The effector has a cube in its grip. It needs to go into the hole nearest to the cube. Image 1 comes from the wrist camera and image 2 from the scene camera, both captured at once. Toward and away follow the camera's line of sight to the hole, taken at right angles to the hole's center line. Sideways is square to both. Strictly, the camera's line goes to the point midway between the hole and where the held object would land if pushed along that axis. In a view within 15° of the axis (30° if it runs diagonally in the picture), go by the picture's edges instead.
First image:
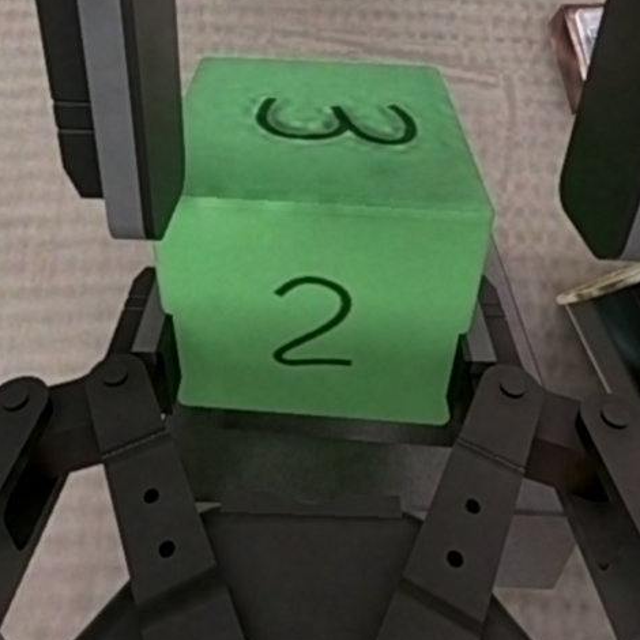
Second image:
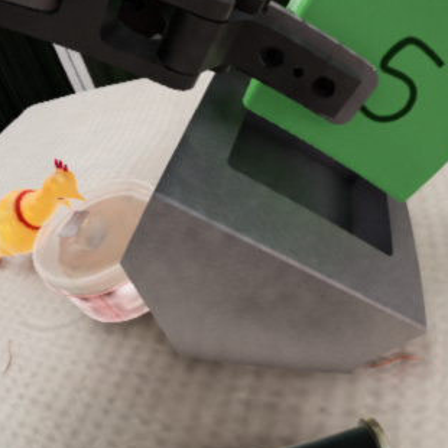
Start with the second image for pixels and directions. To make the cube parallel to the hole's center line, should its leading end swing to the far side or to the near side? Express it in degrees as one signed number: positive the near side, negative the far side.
0

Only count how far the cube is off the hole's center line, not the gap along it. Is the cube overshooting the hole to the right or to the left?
left

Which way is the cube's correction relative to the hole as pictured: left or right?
Right

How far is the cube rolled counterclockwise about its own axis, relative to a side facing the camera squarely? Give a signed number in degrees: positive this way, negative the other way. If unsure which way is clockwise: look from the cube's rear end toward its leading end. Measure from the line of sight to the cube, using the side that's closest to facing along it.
20

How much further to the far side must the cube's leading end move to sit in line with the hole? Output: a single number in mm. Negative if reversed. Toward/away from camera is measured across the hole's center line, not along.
-5.3
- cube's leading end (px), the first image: [312, 314]
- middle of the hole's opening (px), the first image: [337, 332]
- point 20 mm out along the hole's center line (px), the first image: [339, 289]
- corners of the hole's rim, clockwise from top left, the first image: [239, 250], [434, 255], [474, 447], [205, 438]
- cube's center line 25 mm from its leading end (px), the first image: [314, 252]
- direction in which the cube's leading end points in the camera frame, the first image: [-0.01, 0.84, 0.54]
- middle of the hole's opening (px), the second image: [323, 156]
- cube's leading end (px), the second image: [330, 112]
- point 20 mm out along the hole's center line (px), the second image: [350, 122]
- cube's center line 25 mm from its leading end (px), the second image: [364, 66]
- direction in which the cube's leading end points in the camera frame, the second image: [-0.32, 0.59, 0.74]
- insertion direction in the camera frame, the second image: [-0.31, 0.60, 0.74]
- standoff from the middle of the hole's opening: 15.7 mm
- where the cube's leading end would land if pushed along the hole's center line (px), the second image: [310, 138]
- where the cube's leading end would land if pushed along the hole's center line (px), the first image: [311, 348]
